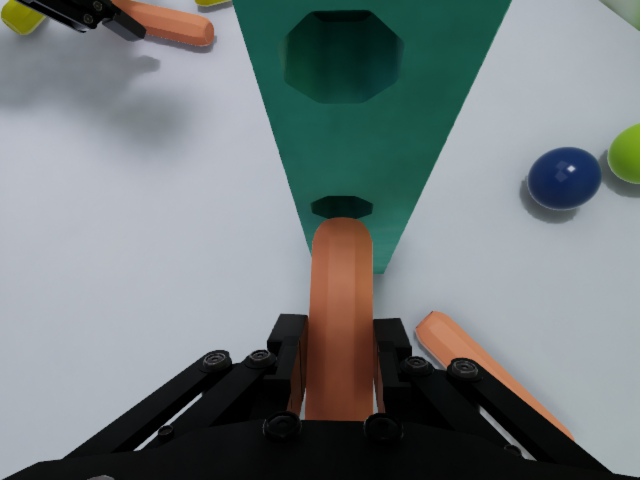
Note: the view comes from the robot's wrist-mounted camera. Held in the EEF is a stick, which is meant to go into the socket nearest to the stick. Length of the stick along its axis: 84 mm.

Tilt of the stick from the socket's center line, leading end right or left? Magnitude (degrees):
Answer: 0°
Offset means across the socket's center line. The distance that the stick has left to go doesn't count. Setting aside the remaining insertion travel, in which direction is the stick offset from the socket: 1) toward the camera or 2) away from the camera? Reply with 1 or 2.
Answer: 2
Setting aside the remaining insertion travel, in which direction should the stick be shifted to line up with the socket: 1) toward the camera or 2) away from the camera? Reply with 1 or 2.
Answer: 1
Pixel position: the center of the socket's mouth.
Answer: [341, 208]
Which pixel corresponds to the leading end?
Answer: [342, 224]
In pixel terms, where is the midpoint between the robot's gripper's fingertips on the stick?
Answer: [340, 337]
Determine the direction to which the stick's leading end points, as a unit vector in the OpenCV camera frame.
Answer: [0.04, -0.95, 0.30]
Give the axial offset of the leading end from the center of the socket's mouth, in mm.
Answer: 4 mm
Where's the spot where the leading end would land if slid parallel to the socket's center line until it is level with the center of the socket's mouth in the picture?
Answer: [342, 211]
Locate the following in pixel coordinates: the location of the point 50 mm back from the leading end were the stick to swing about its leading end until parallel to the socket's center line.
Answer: [338, 389]
